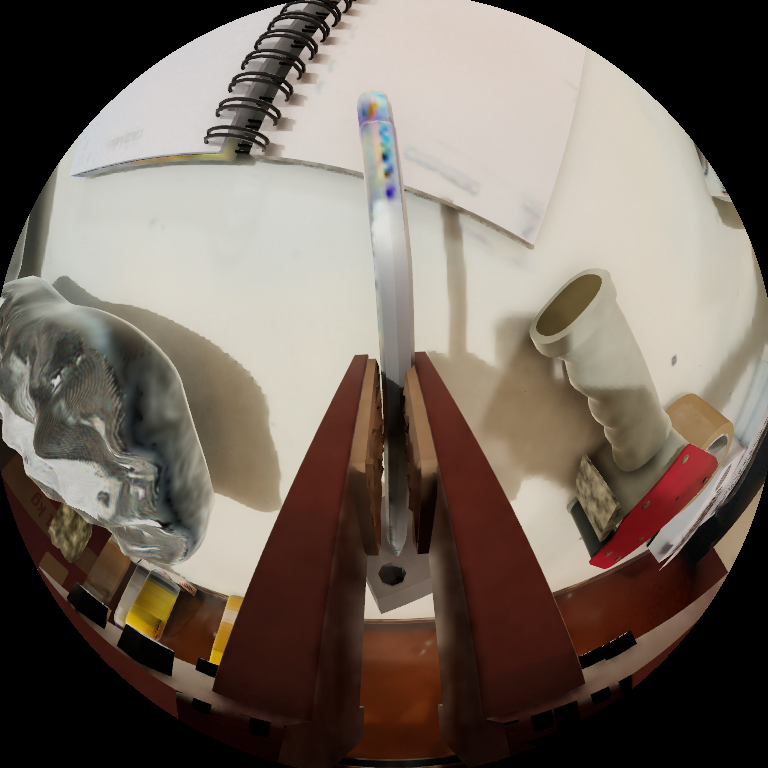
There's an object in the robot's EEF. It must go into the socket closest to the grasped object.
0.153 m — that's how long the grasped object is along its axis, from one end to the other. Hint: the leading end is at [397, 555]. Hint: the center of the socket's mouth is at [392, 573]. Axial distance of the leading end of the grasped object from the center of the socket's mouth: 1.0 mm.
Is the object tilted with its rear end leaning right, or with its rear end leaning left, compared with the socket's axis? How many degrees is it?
0.3° right
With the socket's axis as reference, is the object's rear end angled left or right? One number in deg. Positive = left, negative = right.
-0.3
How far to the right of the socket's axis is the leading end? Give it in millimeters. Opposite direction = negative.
+2.8
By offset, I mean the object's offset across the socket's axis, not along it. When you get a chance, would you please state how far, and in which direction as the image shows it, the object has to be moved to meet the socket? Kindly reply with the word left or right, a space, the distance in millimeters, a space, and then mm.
left 2.8 mm
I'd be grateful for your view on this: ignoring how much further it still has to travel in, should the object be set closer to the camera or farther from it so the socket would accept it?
closer
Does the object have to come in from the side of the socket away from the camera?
Yes
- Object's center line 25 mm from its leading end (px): [396, 525]
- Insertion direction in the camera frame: [0.06, 0.89, 0.45]
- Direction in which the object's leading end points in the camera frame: [0.05, 0.90, 0.44]
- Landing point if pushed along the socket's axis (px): [397, 556]
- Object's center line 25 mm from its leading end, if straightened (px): [396, 525]
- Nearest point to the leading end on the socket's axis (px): [392, 572]
